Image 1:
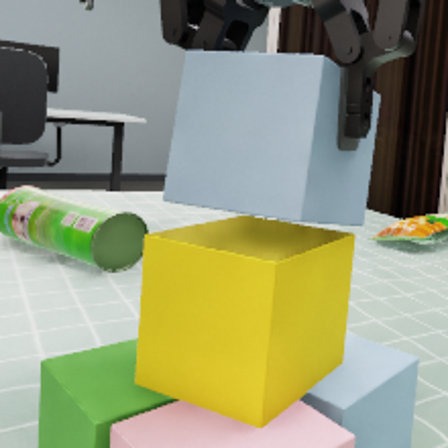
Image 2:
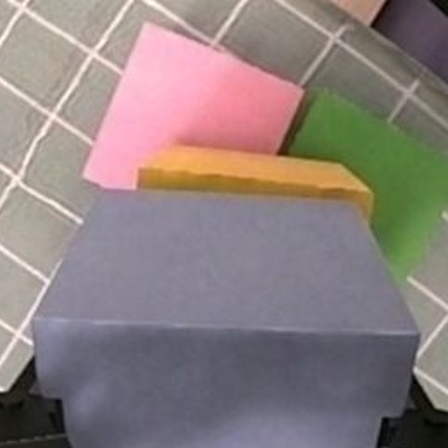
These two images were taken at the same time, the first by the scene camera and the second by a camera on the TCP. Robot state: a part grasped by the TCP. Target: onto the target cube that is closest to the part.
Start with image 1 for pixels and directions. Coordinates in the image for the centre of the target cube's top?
[258, 233]

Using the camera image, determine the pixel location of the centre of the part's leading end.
[270, 216]

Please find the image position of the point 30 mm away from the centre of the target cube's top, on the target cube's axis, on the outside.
[263, 171]

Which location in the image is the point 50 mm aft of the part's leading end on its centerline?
[285, 114]

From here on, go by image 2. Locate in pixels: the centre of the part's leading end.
[224, 305]

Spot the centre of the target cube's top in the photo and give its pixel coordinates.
[243, 294]

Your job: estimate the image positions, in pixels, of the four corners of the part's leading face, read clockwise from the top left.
[101, 186], [358, 198], [327, 403], [110, 393]

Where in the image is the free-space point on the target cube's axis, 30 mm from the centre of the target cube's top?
[242, 330]

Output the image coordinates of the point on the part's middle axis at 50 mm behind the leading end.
[220, 414]

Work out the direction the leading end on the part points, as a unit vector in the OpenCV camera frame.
[0.03, -0.41, 0.91]

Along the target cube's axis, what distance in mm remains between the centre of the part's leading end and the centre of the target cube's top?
9.0 mm

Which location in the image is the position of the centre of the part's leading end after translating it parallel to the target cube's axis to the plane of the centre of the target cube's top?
[225, 295]

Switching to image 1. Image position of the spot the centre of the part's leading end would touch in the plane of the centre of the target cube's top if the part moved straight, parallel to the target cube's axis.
[269, 234]

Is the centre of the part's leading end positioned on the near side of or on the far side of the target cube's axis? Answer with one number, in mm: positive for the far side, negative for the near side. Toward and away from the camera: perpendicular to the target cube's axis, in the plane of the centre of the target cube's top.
-2.2

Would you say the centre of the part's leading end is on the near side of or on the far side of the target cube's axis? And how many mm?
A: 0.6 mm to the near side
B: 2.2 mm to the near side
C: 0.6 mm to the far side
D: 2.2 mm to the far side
B

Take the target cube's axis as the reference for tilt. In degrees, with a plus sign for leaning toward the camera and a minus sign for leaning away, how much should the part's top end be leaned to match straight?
+9.5°

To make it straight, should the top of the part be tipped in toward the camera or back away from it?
It should be tipped 9.5 degrees in toward the camera.

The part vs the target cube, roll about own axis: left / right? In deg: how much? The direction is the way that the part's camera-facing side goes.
Right, 2.8°

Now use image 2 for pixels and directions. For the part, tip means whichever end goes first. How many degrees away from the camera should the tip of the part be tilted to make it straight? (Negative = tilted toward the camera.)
10.1°

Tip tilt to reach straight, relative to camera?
10.1° away from the camera.
